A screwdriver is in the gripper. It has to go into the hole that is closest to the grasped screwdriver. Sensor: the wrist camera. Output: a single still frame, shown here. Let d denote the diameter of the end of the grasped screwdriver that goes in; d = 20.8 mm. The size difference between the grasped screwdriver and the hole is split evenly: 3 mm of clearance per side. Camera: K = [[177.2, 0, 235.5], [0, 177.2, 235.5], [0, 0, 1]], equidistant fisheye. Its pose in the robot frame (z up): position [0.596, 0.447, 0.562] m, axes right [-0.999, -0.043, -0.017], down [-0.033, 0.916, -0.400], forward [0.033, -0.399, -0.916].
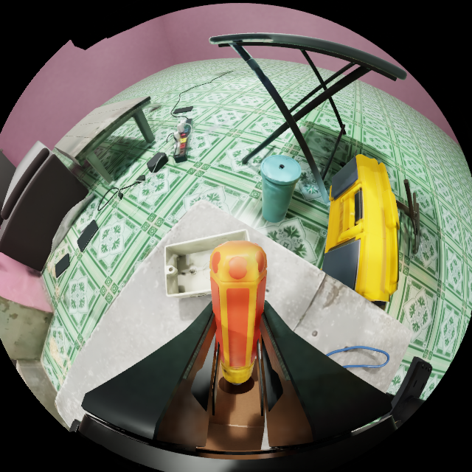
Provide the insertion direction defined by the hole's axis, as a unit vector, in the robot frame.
[-0.05, 0.96, -0.29]

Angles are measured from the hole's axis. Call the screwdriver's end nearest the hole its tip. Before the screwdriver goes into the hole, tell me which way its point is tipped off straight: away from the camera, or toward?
Away

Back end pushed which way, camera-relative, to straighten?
Away from the camera.

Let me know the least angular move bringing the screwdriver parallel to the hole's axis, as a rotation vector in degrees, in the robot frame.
[24, 1, 1]

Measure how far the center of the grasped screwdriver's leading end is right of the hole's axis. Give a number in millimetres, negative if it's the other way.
0

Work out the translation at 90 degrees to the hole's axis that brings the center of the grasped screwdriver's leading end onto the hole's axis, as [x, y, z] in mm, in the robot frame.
[0.4, 0.2, 0.6]
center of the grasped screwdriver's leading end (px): (237, 379)
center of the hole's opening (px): (236, 383)
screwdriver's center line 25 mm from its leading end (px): (237, 363)
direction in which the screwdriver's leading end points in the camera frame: [0.00, 0.96, 0.29]
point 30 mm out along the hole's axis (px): (236, 351)
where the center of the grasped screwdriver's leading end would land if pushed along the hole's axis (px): (237, 382)
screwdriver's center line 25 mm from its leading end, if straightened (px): (236, 353)
